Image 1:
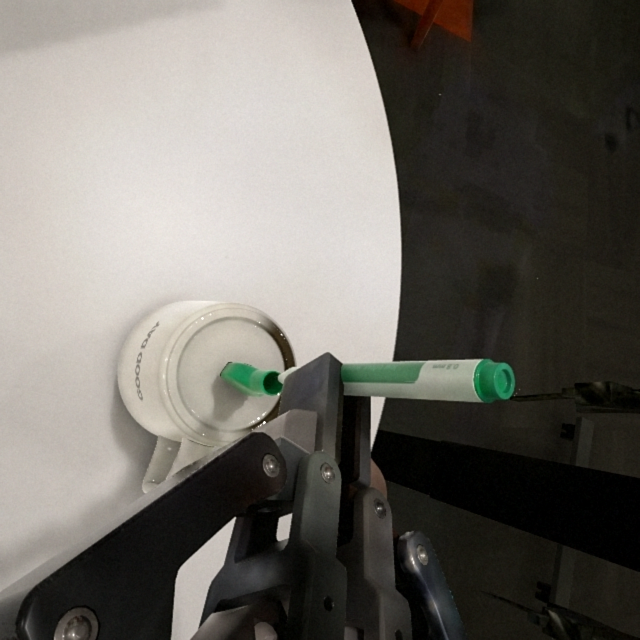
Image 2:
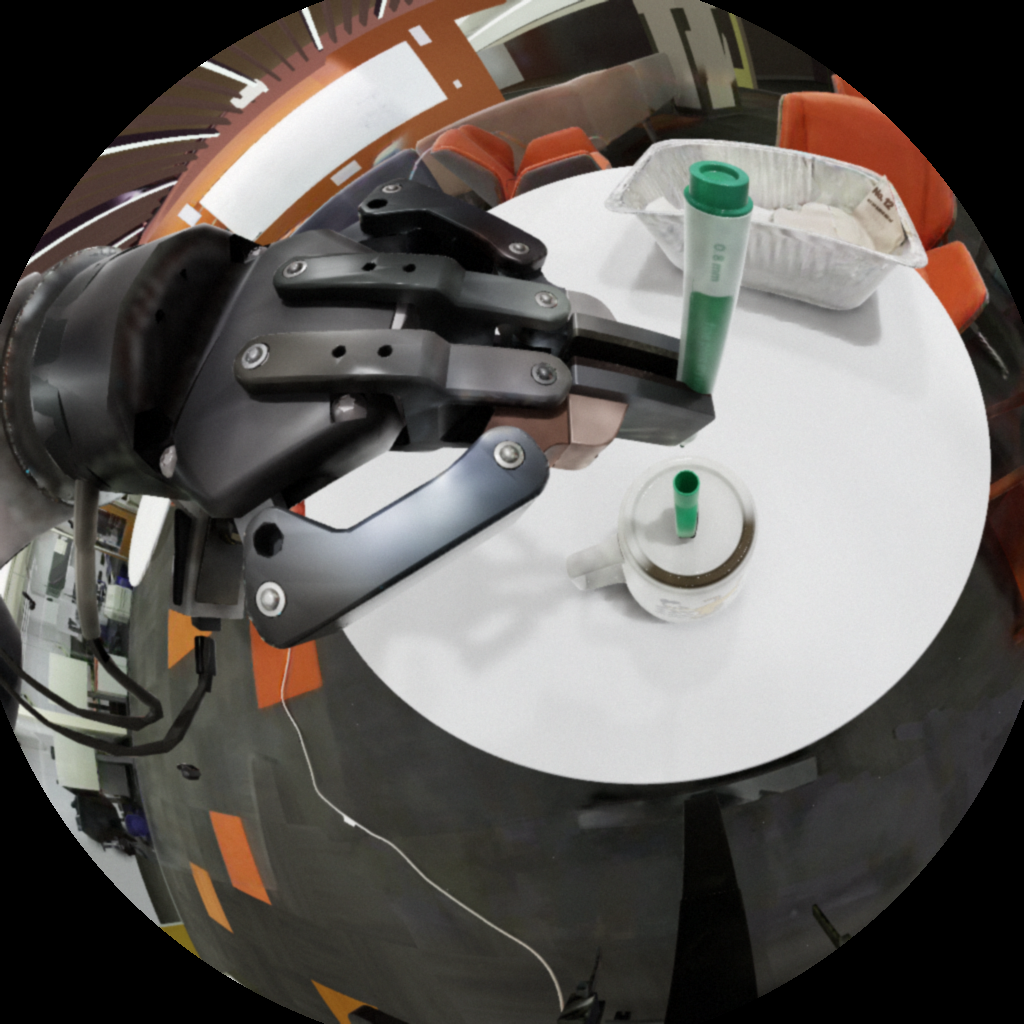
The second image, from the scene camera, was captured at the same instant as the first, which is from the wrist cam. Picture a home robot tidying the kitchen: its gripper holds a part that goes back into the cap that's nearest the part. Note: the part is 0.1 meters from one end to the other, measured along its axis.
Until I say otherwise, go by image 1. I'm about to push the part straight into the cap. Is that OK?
No. Tilt the part's tail end 2.6° down in the image and 8.6° closer to the camera, pivoting on its leading end. Shift the part 2.0 mm down in the image and 6.5 mm farther from the camera. Then slide it straight in.
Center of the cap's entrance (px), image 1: (273, 383)
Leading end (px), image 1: (274, 378)
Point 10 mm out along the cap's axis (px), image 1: (282, 384)
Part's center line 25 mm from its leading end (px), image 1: (311, 378)
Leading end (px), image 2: (681, 447)
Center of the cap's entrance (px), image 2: (686, 482)
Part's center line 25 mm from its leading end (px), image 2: (689, 414)
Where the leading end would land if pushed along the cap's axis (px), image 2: (682, 466)
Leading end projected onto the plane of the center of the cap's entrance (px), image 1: (259, 376)

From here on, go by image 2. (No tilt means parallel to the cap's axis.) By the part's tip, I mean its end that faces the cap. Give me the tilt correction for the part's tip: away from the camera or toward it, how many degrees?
Toward the camera, 6.1°

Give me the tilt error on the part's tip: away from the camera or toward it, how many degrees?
Away from the camera, 6.1°
